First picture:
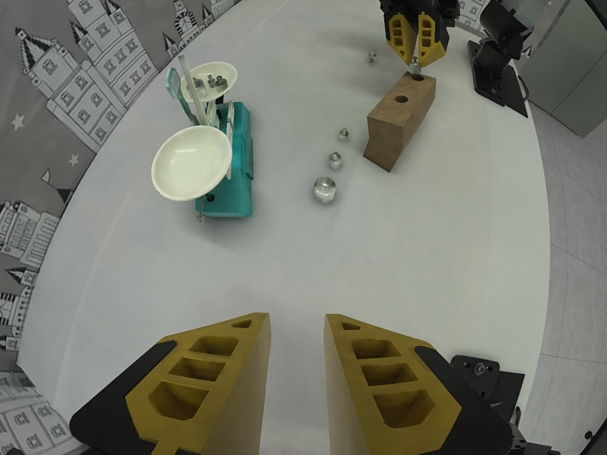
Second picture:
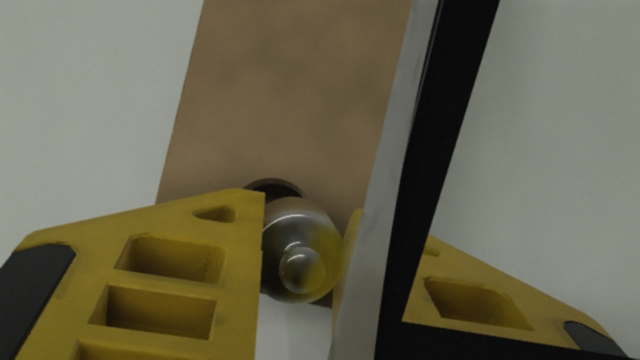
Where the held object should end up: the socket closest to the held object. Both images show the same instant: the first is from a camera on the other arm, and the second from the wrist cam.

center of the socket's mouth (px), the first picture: [418, 78]
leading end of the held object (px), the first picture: [415, 72]
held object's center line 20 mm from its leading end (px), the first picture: [414, 57]
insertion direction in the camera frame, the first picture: [0.25, 0.50, 0.83]
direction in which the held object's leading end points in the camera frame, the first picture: [0.21, 0.69, 0.69]
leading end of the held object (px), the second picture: [290, 239]
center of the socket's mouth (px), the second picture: [271, 222]
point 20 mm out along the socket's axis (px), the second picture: [268, 218]
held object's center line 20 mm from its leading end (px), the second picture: [302, 271]
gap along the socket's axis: 6 mm
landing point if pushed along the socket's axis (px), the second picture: [290, 239]
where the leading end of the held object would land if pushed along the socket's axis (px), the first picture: [415, 76]
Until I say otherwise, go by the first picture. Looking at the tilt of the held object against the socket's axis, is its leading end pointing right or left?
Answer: right
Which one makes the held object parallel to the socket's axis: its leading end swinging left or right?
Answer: left
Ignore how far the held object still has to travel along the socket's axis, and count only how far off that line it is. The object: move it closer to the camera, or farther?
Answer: Closer
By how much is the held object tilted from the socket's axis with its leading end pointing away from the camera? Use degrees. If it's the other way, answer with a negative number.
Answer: -14
